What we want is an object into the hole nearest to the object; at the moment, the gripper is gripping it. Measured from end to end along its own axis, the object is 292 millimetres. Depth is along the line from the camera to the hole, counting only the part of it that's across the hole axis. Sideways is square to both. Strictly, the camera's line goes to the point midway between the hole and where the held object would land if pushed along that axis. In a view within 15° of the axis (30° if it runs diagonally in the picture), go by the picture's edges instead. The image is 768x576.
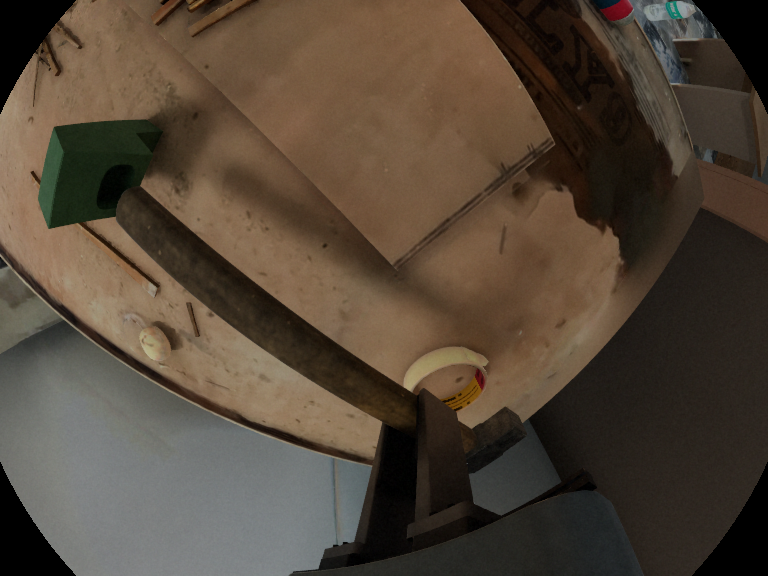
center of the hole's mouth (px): (115,187)
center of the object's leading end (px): (126,201)
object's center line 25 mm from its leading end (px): (150,225)
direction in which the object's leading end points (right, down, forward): [-0.76, -0.60, -0.26]
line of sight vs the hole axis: 43°
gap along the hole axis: 12 mm
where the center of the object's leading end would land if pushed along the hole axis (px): (118,190)
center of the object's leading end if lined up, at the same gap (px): (123,198)

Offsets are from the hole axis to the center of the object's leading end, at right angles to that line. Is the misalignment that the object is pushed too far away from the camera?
Yes

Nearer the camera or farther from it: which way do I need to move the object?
Nearer the camera.

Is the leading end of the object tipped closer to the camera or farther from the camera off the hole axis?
closer

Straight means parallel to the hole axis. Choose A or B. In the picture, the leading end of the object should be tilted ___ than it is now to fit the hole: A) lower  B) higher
B
